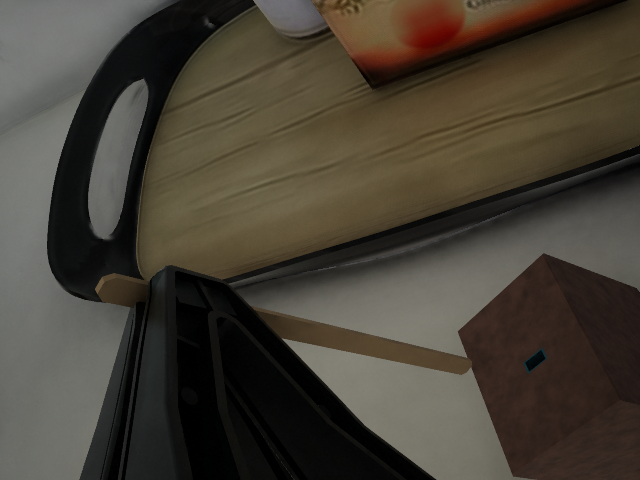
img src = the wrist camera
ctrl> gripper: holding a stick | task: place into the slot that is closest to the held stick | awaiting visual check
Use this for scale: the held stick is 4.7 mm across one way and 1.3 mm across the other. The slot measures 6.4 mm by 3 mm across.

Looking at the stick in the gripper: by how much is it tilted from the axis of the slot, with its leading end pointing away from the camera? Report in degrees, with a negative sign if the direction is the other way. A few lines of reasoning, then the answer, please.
Leading end at (468, 367)
50 mm back along its center line: (346, 340)
If it were straight, that would be at (309, 329)
The difference has a component of 31.7 px towards the camera
At about 2.37 px/mm, that's 31.7 / 2.37 = 13.4 mm
Its rear end leans asin(13.4 / 50) = 16° that way, so its leading end points away from the camera
=> +16
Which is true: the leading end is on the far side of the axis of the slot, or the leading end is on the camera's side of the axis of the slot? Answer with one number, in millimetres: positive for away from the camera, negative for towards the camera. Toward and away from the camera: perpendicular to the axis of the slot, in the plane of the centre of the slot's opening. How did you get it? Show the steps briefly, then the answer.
Leading end at (468, 367), slot at (535, 360)
Gap along the axis ≈ 20.3 mm
Pushed straight in, it lands at (521, 379)
Its miss has a component of 9.8 px away from the camera
Scale that way ≈ 2.82 px/mm
Offset = 9.8 / 2.82 = 3.5 mm
=> +3.5
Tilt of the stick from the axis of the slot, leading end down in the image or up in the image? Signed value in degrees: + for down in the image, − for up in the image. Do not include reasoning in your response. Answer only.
0
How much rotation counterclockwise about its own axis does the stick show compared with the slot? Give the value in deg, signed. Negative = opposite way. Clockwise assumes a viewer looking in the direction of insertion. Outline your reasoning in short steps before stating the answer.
Across its leading end, its midline runs from (462, 374) to (473, 360)
Matched to the slot, that would run from (461, 371) to (474, 362)
So it's rolled about 18° counterclockwise
=> +18
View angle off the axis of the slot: 42 deg
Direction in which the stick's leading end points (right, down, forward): [0.67, 0.24, 0.70]
